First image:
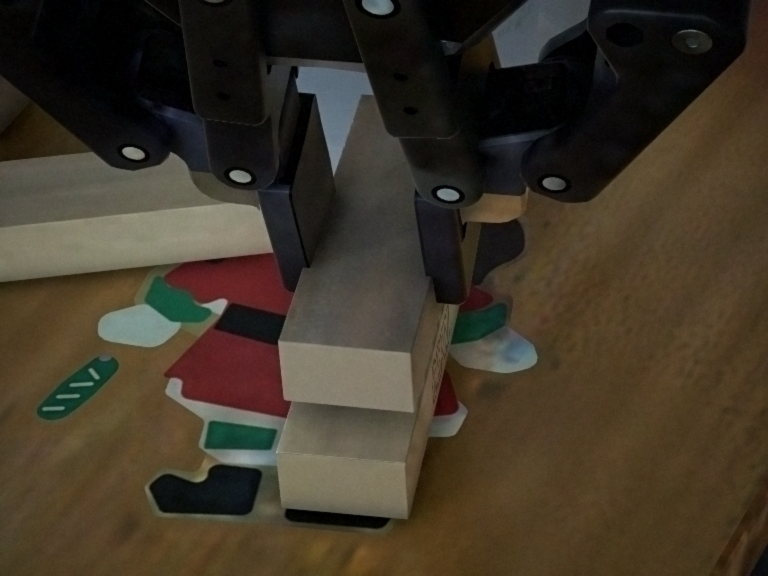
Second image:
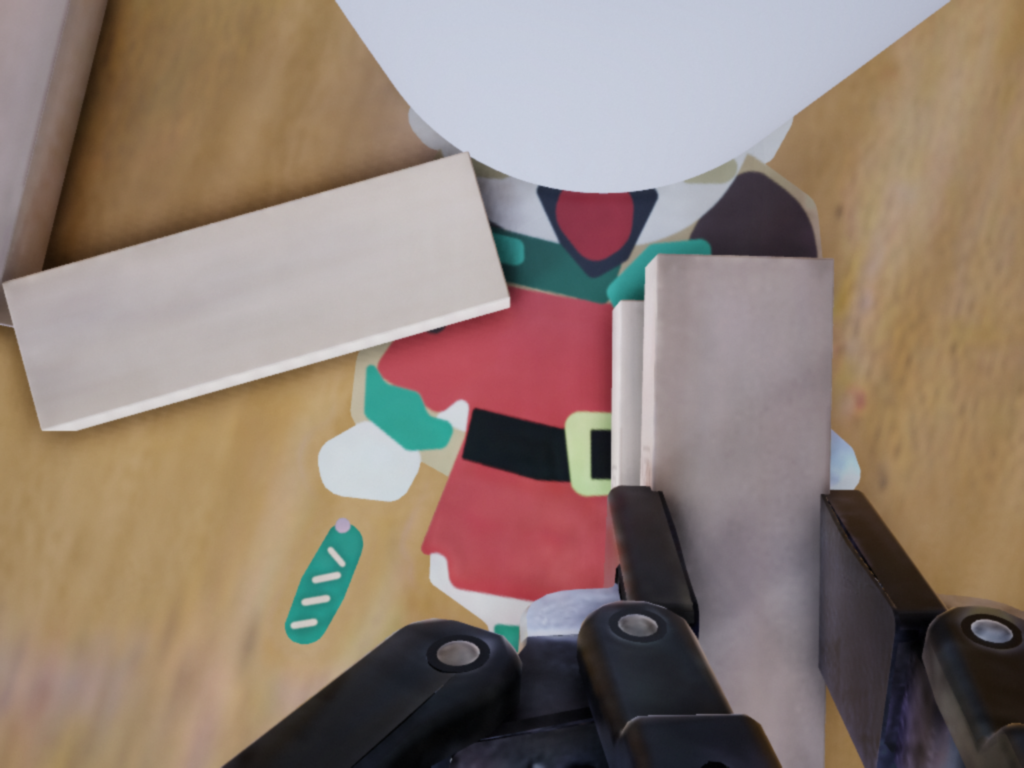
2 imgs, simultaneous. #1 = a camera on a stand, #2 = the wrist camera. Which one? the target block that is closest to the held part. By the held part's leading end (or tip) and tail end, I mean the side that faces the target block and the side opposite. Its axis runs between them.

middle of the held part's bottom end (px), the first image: [387, 273]
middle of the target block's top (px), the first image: [377, 325]
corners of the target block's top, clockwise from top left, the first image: [351, 203], [469, 211], [406, 465], [272, 453]
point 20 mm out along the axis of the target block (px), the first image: [371, 243]
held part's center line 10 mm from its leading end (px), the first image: [385, 232]
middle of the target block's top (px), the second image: [695, 544]
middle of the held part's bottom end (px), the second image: [721, 529]
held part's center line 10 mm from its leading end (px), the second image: [734, 536]
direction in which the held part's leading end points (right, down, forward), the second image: [0.00, 0.02, 1.00]
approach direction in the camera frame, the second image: [0.00, 0.04, 1.00]
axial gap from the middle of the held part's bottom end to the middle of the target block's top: 11 mm
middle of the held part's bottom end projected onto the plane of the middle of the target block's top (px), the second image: [709, 523]
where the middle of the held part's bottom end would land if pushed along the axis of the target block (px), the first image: [390, 315]

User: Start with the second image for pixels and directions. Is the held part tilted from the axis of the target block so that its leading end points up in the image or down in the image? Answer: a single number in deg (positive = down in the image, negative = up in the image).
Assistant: -1

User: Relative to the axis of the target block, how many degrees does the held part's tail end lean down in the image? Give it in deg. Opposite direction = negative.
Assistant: 1

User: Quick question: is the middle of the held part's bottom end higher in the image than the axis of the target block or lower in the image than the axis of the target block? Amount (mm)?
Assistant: higher, 3 mm

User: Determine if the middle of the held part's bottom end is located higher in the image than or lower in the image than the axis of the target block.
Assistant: higher

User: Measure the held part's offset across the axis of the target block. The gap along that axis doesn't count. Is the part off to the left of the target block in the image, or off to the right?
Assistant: It's off to the right.

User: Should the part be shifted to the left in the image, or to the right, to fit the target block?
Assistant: It should be shifted to the left.

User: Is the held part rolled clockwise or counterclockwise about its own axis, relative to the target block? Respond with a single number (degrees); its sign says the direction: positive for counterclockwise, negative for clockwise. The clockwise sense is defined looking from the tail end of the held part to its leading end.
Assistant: -1
